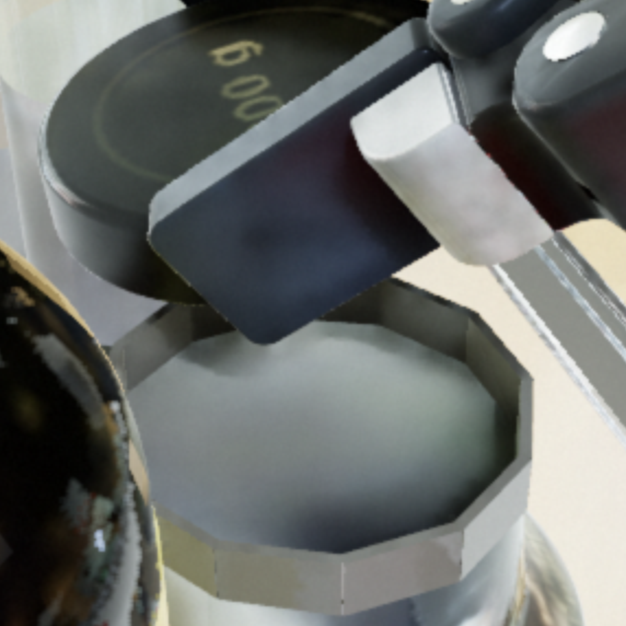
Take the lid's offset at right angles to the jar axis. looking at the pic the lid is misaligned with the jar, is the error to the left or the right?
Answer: to the left
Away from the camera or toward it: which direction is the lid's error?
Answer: Away from the camera.
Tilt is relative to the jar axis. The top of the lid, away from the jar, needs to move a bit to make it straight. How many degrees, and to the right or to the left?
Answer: 7° to the right
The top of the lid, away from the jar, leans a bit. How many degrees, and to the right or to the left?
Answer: 7° to the left
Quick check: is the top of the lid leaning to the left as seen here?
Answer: Yes.
